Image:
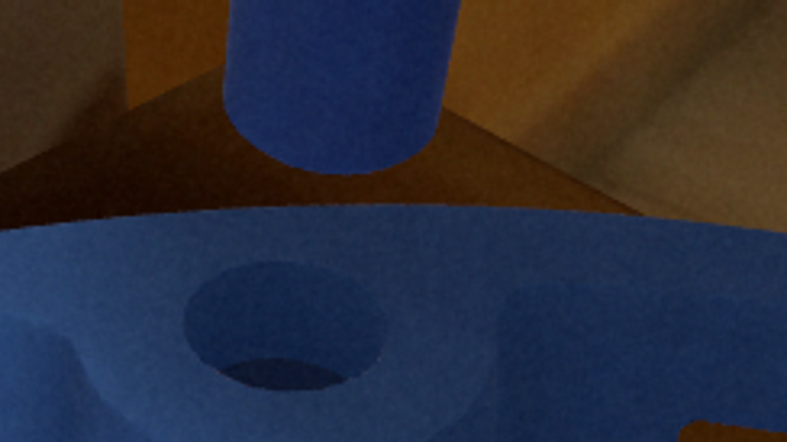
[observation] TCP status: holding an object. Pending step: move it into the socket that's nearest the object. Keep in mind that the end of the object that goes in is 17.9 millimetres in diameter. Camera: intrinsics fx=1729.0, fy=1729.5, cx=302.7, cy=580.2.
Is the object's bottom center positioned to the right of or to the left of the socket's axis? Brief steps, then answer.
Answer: Bottom at (330, 114), socket at (285, 323)
Gap along the axis ≈ 21.3 mm
Pushed straight in, it lands at (313, 316)
Its miss has a component of 27.2 px to the right
Scale that way ≈ 10.85 px/mm
Offset = 27.2 / 10.85 = 2.5 mm
=> Right
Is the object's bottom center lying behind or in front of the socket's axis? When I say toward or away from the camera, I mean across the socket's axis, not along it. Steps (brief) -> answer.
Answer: Bottom at (330, 114), socket at (285, 323)
Gap along the axis ≈ 21.3 mm
Pushed straight in, it lands at (313, 316)
Its miss has a component of 8.9 px away from the viewer
Scale that way ≈ 6.85 px/mm
Offset = 8.9 / 6.85 = 1.3 mm
=> Behind
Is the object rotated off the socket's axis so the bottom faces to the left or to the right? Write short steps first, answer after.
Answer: Bottom at (330, 114)
10 mm back along its center line: (343, 8)
If it were straight, that would be at (339, 4)
The difference has a component of 5.1 px to the right
At about 12.65 px/mm, that's 5.1 / 12.65 = 0.4 mm
Its top leans asin(0.4 / 10) = 2° that way, so its bottom points to the left
=> Left
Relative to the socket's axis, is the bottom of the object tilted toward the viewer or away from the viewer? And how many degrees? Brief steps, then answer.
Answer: If it were straight, the object would be seen about 58° from end-on
It's seen about 55° from end-on
Its top leans 58 - 55 = 3° toward the viewer, so its bottom points away from the viewer
=> 3 degrees away
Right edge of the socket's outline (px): (387, 331)
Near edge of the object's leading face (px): (325, 181)
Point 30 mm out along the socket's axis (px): (305, 25)
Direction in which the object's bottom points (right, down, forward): [-0.10, 0.63, 0.77]
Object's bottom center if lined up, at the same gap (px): (299, 120)
